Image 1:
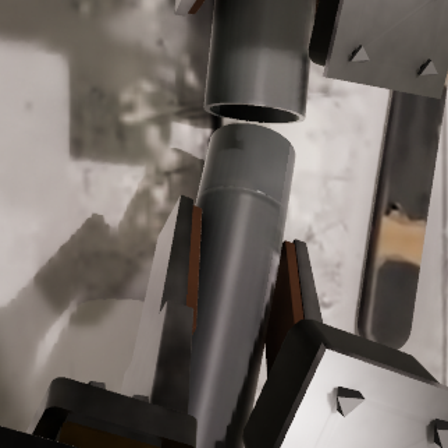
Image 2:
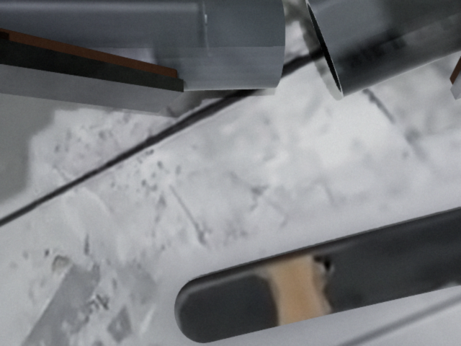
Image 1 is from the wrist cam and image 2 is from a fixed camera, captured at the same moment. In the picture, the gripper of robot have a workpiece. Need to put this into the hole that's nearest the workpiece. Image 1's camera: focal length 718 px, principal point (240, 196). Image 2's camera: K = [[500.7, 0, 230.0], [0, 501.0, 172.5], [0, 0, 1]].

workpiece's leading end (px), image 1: (252, 150)
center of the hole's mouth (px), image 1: (254, 112)
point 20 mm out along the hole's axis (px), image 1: (248, 174)
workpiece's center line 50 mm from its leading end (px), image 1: (218, 299)
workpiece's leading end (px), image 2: (275, 42)
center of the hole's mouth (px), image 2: (325, 47)
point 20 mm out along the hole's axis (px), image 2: (266, 73)
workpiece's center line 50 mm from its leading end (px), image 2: (104, 40)
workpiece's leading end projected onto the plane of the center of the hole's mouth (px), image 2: (318, 23)
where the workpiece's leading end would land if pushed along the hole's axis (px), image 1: (257, 106)
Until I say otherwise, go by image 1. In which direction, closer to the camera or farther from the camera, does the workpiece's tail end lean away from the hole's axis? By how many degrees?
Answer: closer, 27°
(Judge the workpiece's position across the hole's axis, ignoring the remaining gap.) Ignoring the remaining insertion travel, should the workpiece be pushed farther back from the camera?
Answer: Yes.
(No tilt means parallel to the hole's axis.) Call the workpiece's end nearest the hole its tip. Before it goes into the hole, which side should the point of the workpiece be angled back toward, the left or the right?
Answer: It should be angled back toward the left.
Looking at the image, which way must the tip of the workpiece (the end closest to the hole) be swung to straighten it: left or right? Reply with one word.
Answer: left
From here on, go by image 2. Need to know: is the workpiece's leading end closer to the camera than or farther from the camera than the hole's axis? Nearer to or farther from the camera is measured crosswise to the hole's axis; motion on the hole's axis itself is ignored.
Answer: closer
